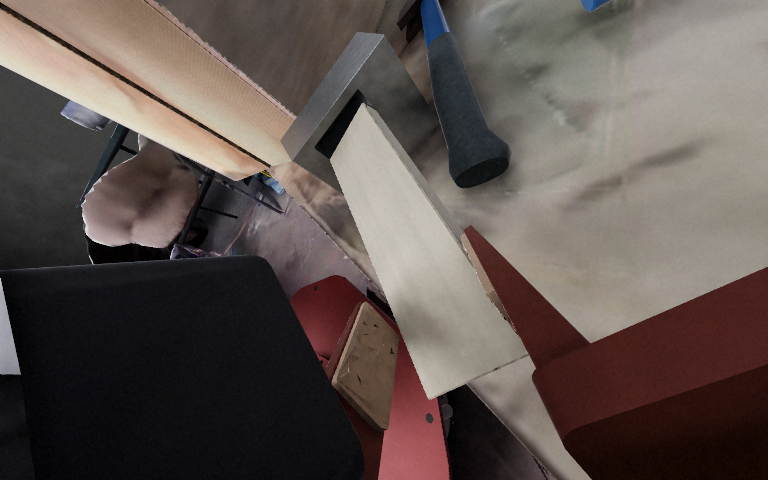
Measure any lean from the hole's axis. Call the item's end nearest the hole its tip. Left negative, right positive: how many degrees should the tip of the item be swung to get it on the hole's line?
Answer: -6°
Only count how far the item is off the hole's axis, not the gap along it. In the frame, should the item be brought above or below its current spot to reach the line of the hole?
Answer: Above
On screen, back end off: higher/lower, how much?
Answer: Lower, 12°
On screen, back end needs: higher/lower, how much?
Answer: Higher, 12°
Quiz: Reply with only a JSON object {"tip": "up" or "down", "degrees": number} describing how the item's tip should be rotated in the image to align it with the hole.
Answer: {"tip": "down", "degrees": 12}
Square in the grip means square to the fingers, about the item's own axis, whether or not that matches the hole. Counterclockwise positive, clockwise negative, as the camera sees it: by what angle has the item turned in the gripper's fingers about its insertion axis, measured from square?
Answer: 16°
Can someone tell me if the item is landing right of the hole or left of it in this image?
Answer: It's landing right of it.
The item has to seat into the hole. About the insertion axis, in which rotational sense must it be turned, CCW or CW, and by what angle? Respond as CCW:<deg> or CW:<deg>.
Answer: CW:15
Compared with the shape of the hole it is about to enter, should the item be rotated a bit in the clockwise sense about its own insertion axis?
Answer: Yes
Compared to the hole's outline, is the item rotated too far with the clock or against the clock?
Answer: against
